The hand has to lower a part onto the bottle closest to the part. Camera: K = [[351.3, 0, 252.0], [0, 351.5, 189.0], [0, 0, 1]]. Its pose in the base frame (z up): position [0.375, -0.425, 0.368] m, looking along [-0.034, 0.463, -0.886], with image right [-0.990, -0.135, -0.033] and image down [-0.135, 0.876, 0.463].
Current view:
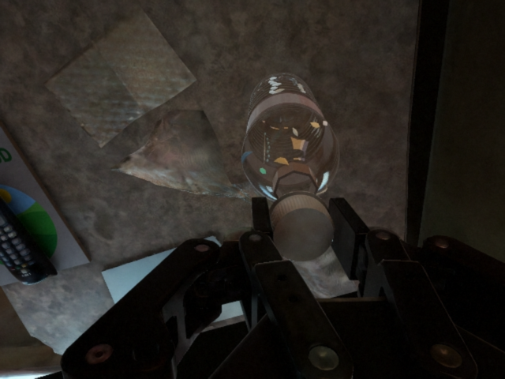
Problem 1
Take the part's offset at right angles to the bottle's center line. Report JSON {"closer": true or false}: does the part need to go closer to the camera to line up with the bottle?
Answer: {"closer": true}

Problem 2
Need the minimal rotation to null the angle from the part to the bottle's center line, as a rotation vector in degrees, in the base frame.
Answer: [-7, 3, 0]

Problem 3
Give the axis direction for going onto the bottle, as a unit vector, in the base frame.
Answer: [0.00, 0.00, -1.00]

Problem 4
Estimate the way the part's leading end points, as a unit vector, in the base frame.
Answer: [0.06, 0.12, -0.99]

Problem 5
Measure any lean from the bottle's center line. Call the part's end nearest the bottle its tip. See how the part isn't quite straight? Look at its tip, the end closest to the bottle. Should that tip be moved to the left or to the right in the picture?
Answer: Right

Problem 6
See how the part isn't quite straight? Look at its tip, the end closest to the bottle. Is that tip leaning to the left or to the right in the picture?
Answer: Left

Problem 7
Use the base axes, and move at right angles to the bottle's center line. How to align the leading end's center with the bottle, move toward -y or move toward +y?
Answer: -y
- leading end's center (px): (297, 220)
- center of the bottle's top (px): (295, 190)
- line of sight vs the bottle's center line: 28°
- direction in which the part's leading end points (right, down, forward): [-0.04, -0.36, 0.93]
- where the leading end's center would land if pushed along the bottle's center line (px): (294, 195)
